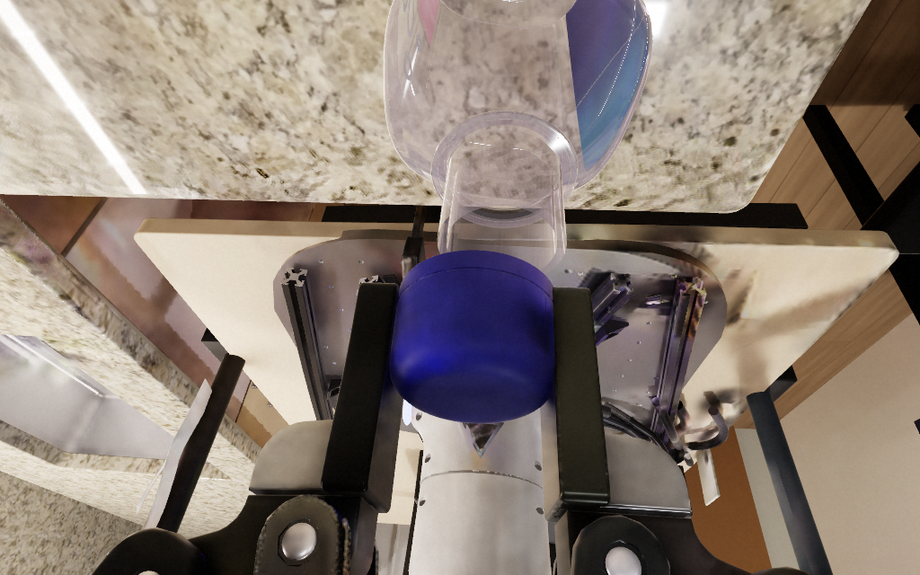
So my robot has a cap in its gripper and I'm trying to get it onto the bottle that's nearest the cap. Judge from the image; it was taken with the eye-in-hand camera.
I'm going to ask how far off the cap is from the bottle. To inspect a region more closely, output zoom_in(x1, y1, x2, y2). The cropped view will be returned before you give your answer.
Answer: zoom_in(340, 160, 680, 500)
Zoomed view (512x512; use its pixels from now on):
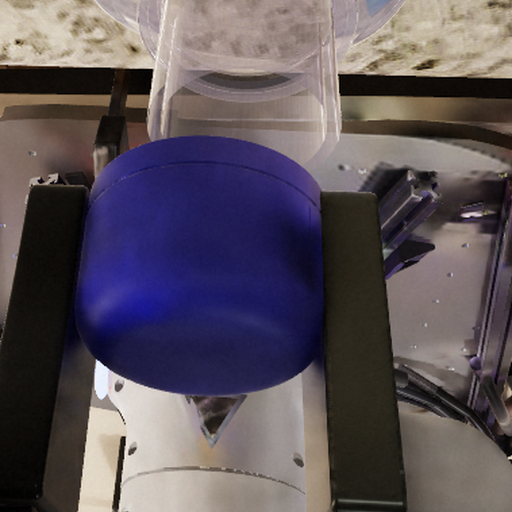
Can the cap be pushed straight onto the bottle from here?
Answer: Not yet. Shift the cap 4 mm right and 6 mm to the near side. Then push it straight on.
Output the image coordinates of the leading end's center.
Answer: [206, 211]
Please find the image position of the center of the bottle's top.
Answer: [242, 130]
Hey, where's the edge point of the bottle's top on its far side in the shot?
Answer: [238, 188]
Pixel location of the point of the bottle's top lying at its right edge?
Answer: [341, 134]
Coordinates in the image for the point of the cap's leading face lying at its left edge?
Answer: [90, 206]
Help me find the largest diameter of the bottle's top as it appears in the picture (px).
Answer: 195
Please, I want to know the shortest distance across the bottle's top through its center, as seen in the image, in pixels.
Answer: 129
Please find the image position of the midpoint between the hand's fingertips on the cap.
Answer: [206, 225]
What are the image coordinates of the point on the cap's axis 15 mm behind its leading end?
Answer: [200, 315]
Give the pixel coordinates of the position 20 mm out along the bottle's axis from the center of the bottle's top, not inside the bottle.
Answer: [238, 260]
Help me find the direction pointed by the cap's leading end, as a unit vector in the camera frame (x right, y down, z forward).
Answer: [0.07, -0.80, 0.60]
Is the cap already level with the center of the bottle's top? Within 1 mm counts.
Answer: no
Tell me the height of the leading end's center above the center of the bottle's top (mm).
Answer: 9
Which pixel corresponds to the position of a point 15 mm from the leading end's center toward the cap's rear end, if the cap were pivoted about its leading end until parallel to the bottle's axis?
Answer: [200, 315]
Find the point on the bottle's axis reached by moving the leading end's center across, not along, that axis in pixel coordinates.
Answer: [241, 184]
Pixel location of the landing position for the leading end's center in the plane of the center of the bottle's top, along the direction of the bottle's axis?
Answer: [210, 158]
